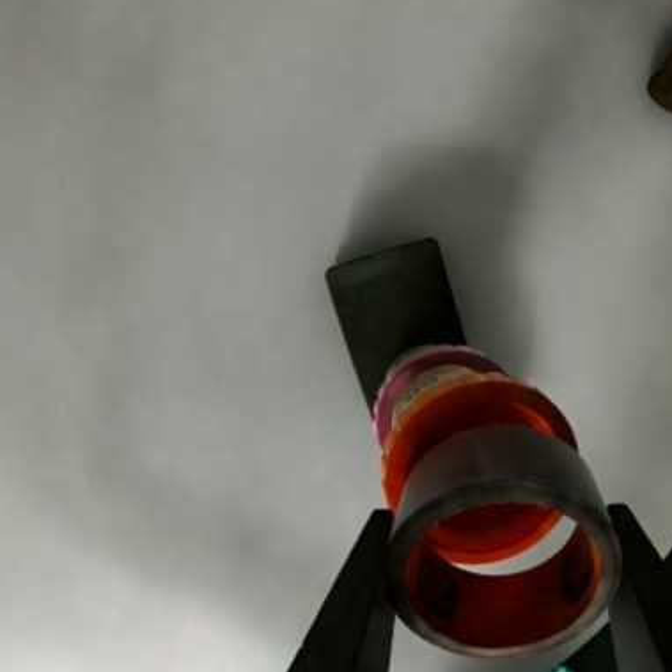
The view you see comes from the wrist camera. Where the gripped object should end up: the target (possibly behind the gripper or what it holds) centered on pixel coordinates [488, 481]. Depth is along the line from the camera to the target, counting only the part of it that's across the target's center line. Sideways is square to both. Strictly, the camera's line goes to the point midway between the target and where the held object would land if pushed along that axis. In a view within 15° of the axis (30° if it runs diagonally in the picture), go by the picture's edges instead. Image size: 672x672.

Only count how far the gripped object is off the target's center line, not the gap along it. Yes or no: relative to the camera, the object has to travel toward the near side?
Yes
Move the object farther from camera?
No
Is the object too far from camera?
Yes
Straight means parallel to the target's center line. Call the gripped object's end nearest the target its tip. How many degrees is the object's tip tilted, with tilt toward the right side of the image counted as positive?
14.7°
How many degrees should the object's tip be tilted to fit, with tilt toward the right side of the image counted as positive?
-14.7°
